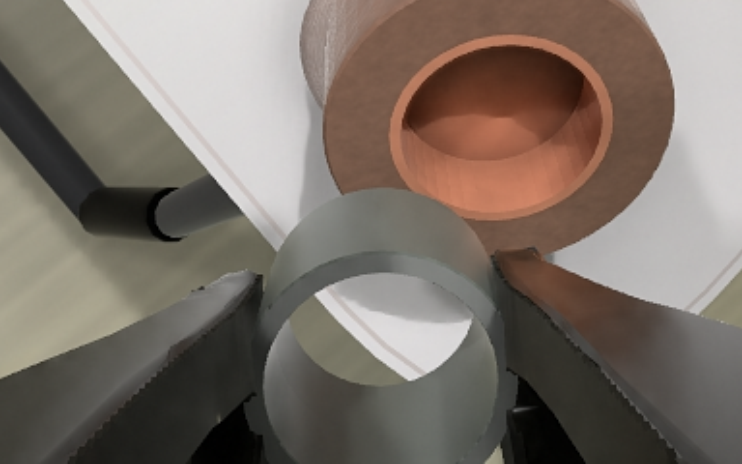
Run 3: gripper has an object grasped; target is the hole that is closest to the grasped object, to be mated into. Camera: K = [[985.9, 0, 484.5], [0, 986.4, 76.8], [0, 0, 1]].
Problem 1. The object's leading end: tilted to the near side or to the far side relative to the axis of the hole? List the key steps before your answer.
If it were straight, the object would be seen about 44° from end-on
It's seen about 22° from end-on
Its tail end leans 44 - 22 = 22° to the near side, so its leading end points to the far side
Answer: far side
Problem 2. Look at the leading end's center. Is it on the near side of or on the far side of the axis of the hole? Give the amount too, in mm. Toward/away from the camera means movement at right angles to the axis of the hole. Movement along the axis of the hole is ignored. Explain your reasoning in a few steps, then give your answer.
Leading end at [382, 296], hole at [502, 133]
Gap along the axis ≈ 32.3 mm
Pushed straight in, it lands at [375, 134]
Its miss has a component of 16.4 px to the near side
Scale that way ≈ 5.67 px/mm
Offset = 16.4 / 5.67 = 2.9 mm
Answer: 2.9 mm to the near side
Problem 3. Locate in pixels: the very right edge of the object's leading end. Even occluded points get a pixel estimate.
[493, 278]
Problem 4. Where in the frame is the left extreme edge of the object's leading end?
[268, 314]
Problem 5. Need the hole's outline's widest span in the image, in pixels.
203
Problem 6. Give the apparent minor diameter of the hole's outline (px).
164
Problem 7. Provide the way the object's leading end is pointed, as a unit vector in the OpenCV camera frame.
[-0.10, -0.16, 0.98]
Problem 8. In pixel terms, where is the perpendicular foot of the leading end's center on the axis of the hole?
[539, 291]
